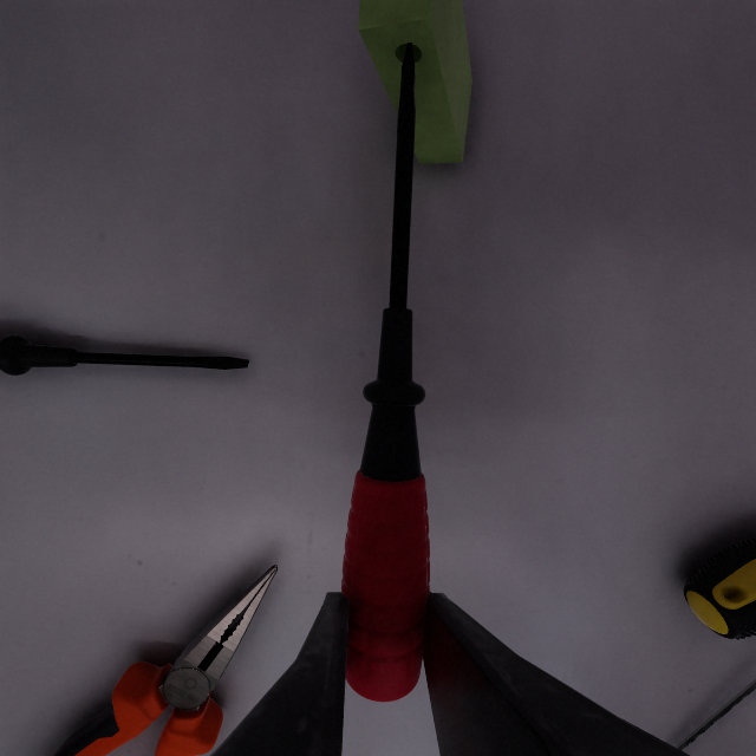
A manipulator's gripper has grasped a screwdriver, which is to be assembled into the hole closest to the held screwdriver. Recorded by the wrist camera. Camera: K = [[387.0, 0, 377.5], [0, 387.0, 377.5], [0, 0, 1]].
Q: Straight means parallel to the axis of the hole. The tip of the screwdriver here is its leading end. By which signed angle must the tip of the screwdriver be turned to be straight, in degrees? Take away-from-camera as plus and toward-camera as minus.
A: -2°

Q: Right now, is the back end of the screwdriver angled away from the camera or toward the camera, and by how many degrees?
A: Toward the camera, 2 degrees

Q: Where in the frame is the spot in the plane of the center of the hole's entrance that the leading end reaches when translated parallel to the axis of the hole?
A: [410, 33]

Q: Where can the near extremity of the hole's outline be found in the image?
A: [409, 43]

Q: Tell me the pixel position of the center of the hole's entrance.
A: [408, 54]

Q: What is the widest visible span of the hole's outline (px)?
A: 27 px

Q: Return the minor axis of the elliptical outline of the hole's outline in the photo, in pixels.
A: 20 px

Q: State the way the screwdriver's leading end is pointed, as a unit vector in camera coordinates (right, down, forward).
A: [0.04, -1.00, -0.05]

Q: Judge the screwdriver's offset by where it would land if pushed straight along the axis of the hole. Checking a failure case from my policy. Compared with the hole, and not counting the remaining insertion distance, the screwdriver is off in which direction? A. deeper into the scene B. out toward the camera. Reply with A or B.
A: B

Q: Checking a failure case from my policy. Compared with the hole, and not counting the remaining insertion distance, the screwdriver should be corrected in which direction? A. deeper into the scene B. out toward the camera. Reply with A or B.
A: A

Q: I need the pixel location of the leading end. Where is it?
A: [409, 44]

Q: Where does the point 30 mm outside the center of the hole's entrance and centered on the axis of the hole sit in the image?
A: [396, 170]

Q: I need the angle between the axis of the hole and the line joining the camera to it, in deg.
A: 55 deg

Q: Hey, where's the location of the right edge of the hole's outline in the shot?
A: [421, 55]

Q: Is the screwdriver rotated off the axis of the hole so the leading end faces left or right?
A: left

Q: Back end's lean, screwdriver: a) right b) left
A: a

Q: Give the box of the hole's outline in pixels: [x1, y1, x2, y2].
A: [395, 43, 421, 63]
